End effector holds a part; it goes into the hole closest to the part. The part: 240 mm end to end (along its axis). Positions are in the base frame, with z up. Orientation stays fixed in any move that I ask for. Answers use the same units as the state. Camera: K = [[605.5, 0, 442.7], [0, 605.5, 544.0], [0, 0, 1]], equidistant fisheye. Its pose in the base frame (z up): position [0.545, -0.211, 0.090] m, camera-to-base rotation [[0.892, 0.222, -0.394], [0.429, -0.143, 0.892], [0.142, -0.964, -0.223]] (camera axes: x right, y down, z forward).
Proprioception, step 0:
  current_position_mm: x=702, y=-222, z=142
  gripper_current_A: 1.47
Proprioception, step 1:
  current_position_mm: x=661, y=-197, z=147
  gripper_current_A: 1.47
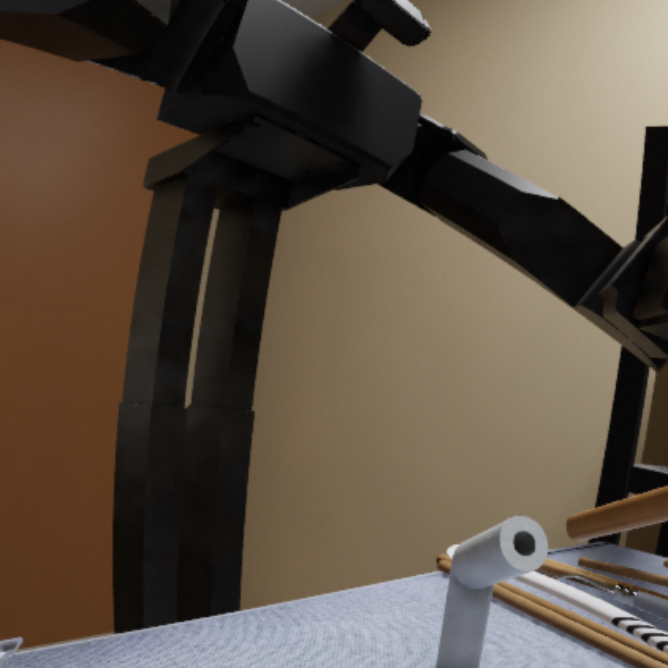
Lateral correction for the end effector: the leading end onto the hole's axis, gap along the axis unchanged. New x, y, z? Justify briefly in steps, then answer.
Now at x=661, y=-197, z=147
Move by x=2, y=4, z=3
x: 661 + 2 = 663
y: -197 + 4 = -193
z: 147 + 3 = 150
Answer: x=663, y=-193, z=150

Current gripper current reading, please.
1.47 A
